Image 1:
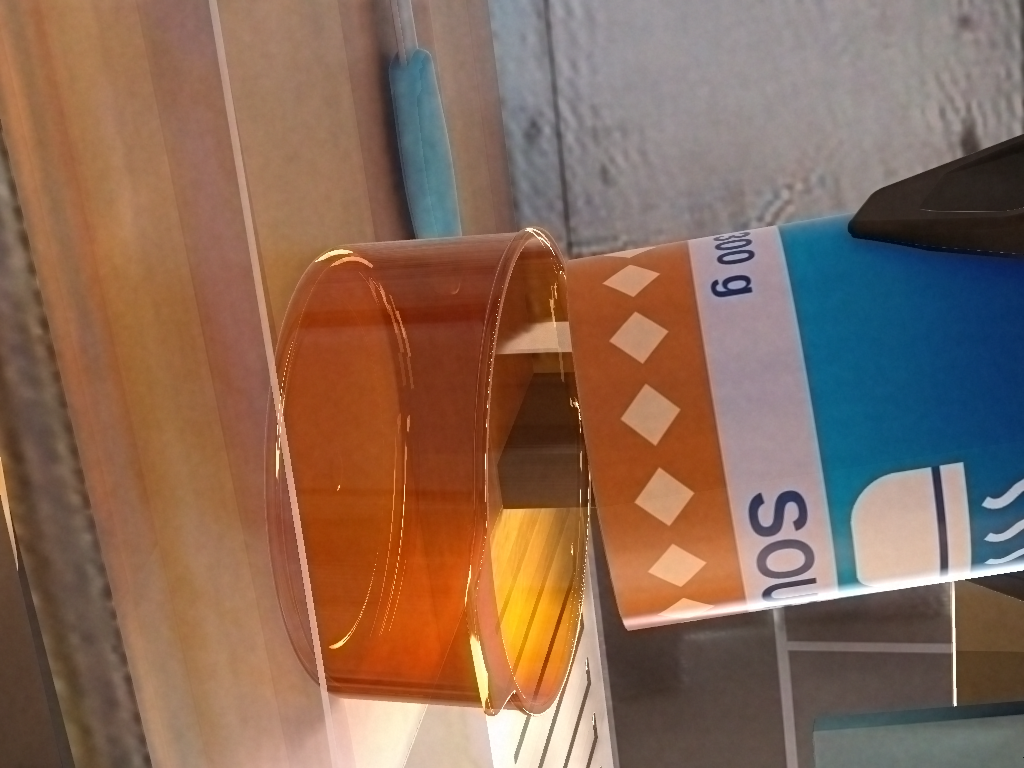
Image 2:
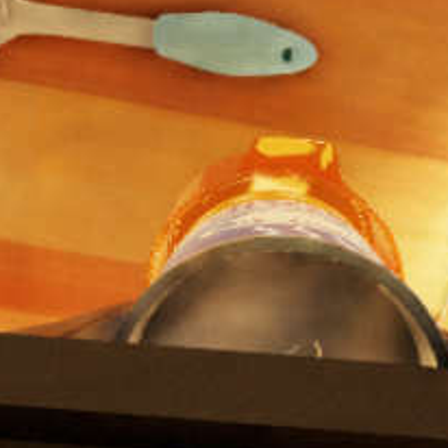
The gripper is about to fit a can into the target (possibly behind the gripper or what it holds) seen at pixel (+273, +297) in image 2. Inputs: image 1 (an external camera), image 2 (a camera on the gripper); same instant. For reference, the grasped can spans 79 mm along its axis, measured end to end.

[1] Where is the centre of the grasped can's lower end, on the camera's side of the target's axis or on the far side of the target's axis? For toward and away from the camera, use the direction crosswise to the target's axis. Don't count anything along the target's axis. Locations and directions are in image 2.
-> camera's side

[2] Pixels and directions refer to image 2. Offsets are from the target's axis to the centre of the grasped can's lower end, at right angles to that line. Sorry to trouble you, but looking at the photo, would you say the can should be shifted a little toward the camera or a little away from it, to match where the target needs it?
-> away

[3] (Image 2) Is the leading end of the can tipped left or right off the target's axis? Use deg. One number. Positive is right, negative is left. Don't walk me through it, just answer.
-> +1

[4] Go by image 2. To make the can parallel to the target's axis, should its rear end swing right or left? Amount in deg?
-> 1° right

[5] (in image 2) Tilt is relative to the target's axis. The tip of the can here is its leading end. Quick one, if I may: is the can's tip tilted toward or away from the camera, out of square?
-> Away

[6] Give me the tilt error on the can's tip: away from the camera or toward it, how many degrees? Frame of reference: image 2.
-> Away from the camera, 12°

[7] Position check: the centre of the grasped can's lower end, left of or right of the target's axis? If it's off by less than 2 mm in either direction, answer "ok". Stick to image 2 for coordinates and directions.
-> ok
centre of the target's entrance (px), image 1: (543, 470)
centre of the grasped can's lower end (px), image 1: (597, 445)
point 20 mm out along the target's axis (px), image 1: (657, 470)
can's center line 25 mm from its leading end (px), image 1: (740, 422)
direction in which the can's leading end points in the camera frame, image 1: [-0.98, 0.16, 0.09]
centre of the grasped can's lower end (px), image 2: (271, 295)
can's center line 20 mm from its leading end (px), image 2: (272, 314)
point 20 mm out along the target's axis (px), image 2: (276, 328)
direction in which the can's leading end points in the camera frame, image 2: [0.04, -0.27, 0.96]
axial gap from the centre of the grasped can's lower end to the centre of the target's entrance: 8.9 mm
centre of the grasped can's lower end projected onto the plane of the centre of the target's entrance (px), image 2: (270, 282)
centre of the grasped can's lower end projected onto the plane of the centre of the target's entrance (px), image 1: (547, 445)

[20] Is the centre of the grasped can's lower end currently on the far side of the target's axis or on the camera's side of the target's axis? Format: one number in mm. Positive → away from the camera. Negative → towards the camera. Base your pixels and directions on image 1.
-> +3.3
